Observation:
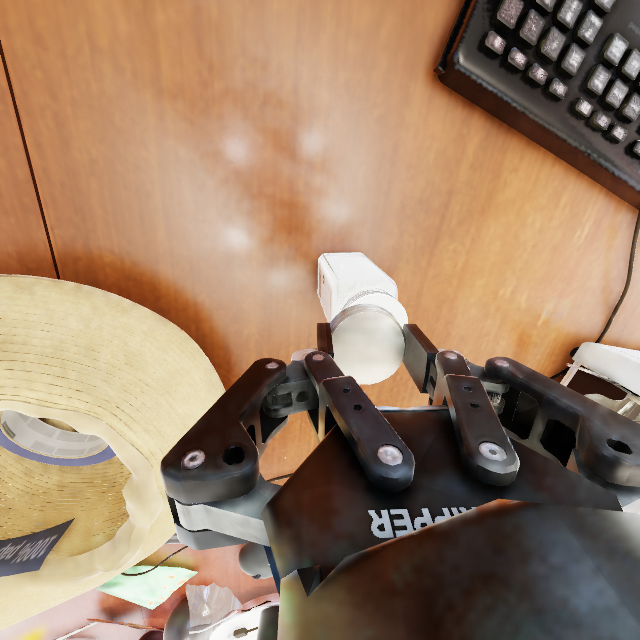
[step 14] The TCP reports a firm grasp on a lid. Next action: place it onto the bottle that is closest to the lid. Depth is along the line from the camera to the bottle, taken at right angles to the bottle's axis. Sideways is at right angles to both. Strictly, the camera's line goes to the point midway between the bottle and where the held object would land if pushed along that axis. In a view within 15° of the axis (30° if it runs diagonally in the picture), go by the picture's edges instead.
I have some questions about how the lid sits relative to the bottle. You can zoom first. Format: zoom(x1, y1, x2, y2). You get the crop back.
zoom(250, 230, 430, 410)
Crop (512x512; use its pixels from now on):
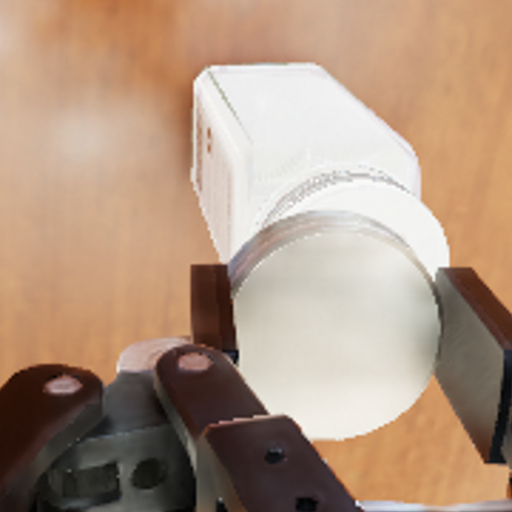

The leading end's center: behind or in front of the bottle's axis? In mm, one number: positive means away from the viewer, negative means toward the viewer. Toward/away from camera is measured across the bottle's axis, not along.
0

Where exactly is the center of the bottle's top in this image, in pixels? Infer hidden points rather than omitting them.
(357, 278)

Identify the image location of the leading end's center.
(322, 317)

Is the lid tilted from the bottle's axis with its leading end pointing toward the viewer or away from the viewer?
Away

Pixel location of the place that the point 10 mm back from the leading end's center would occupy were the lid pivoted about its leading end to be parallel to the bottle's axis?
(335, 342)

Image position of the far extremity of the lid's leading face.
(375, 404)

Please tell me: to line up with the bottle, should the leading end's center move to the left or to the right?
Right

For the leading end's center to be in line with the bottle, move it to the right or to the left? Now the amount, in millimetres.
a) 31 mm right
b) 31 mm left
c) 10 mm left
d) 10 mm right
d

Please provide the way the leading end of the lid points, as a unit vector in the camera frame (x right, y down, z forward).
[-0.04, -0.25, 0.97]

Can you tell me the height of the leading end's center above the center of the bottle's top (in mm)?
5

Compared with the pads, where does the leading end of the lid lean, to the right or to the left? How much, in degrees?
0 degrees

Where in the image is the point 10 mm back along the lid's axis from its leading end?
(331, 333)

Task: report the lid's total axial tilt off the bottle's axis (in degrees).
12
